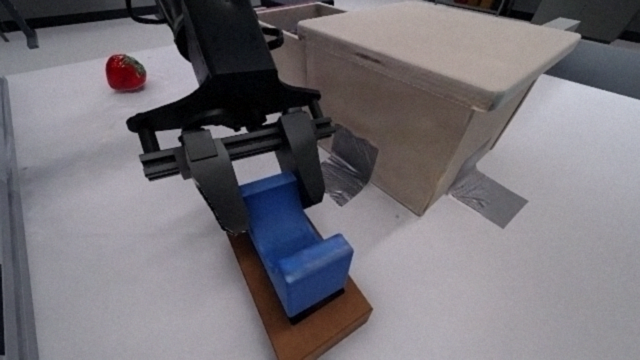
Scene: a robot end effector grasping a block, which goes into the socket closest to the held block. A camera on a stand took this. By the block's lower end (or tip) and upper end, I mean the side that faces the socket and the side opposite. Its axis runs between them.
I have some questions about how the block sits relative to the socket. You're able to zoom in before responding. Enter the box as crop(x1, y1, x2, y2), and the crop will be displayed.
crop(170, 110, 420, 360)
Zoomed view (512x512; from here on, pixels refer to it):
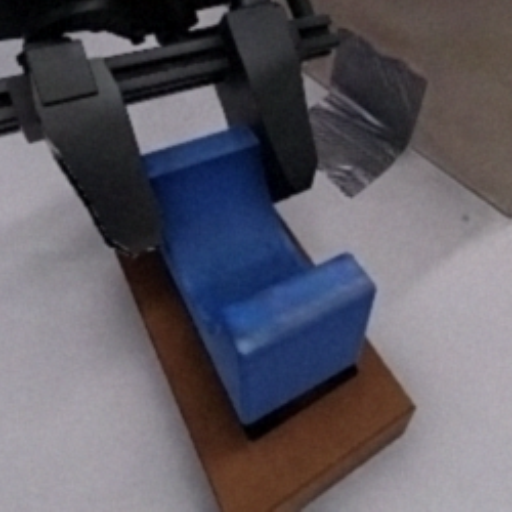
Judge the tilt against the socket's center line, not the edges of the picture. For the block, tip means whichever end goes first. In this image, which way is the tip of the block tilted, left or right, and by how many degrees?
Left, 3 degrees
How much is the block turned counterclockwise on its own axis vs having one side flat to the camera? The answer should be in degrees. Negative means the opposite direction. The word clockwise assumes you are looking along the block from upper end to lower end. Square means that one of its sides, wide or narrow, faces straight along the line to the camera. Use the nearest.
25
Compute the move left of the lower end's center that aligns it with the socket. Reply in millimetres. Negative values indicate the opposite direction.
-0.7
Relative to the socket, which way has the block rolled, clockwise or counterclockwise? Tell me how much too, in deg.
1° clockwise
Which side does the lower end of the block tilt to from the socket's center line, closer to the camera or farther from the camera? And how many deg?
5° closer
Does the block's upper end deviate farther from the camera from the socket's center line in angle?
Yes
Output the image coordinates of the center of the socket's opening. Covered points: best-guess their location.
(249, 304)
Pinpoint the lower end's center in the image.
(245, 290)
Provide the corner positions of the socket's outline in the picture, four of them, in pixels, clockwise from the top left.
(156, 246), (248, 205), (360, 372), (250, 444)
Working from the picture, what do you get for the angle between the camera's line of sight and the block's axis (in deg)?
35
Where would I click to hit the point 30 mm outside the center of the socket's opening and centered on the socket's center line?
(242, 241)
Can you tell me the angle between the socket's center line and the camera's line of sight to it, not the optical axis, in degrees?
28
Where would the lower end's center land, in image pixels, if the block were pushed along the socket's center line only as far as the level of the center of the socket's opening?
(247, 312)
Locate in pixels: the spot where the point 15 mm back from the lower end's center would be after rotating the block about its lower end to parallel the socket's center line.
(241, 258)
